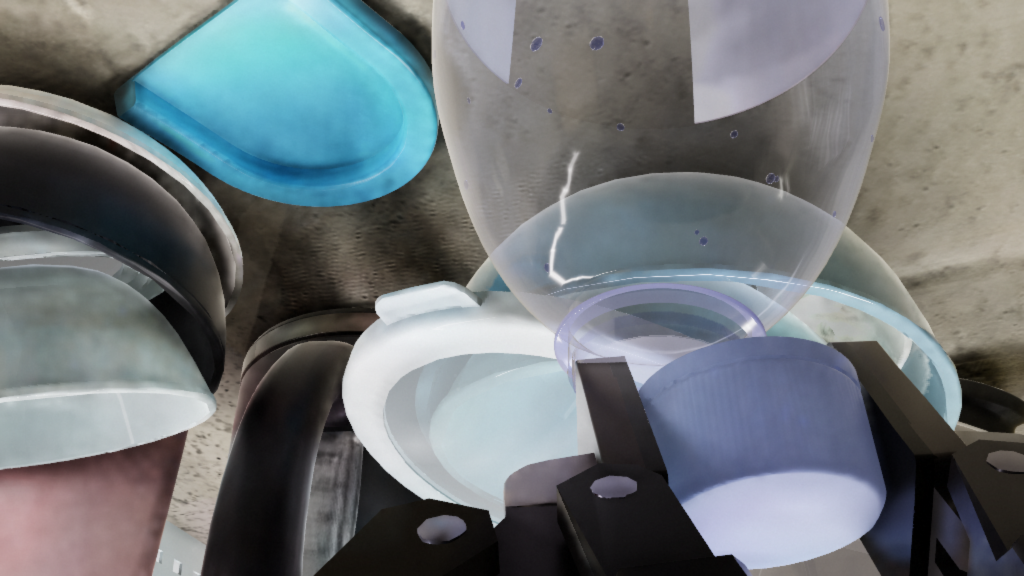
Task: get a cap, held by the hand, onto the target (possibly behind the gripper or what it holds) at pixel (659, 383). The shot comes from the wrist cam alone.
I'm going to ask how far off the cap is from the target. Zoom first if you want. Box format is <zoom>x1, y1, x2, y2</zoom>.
<zoom>474, 26, 1024, 576</zoom>
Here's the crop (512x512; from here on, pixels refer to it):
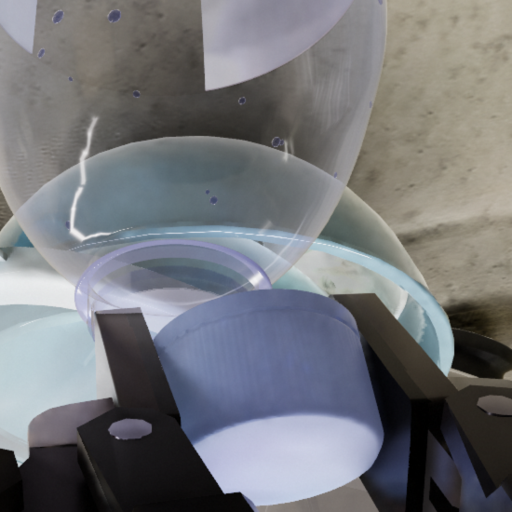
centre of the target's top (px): x=172, y=332
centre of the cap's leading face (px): x=251, y=346
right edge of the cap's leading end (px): x=357, y=333
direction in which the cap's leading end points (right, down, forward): [-0.06, -0.80, 0.60]
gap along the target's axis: 5.7 mm
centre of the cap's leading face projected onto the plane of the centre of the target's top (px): x=248, y=313
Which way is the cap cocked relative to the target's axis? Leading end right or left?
left
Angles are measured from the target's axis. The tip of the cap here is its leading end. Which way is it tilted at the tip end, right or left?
left
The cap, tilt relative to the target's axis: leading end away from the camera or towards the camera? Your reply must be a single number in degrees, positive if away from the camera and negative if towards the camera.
0
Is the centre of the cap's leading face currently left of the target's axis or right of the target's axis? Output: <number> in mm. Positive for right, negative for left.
11.4
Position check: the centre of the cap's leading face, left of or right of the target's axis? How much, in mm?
right, 11.4 mm
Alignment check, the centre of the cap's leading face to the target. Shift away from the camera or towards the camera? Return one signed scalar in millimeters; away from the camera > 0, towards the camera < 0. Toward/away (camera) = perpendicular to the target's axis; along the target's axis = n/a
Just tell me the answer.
5.1
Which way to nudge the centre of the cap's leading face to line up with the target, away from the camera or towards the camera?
away
